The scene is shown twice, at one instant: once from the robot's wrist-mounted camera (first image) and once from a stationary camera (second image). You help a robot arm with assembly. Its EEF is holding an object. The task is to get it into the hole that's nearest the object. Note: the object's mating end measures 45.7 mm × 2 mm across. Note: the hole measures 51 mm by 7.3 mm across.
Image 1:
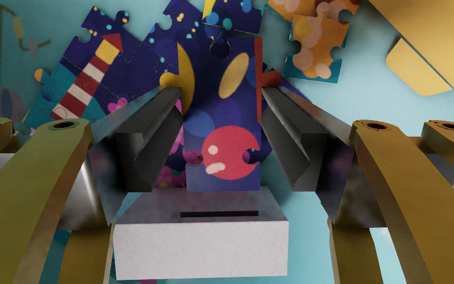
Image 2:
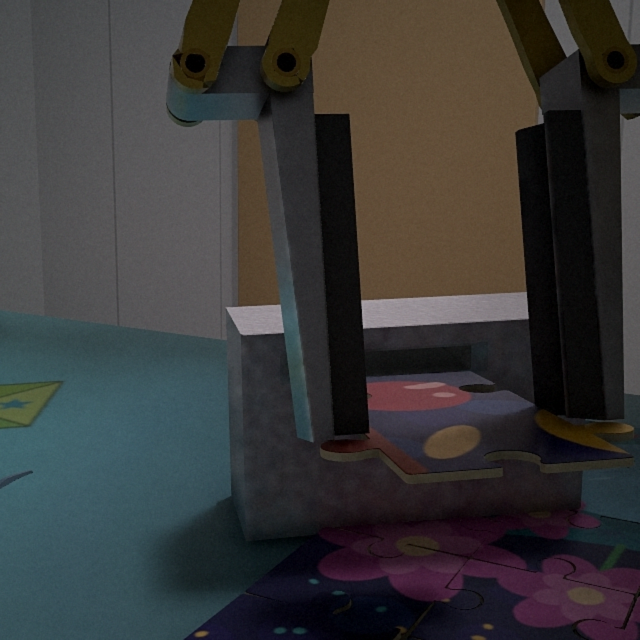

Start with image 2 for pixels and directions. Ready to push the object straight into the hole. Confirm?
Not yet. Swing the object's back end 4.8° toward the bottom of the picture, pivoting on its leading end. Move the object 2.8 mm right. Then guide it straight in.
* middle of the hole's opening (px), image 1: x=219, y=213
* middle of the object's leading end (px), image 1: x=223, y=190
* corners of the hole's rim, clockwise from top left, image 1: x=180, y=212, x=258, y=210, x=260, y=215, x=178, y=217
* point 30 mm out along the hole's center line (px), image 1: x=218, y=168
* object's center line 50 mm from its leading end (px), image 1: x=221, y=110
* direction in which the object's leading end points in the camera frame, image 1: [0.02, 0.97, 0.23]
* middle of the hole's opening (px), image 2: x=386, y=362
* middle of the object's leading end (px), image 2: x=390, y=379
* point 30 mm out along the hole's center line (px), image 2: x=417, y=393
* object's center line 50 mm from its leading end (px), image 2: x=453, y=422
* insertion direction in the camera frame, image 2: [-0.20, -0.22, 0.95]
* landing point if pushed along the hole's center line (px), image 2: x=376, y=364
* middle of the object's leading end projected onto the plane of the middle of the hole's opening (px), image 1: x=223, y=213
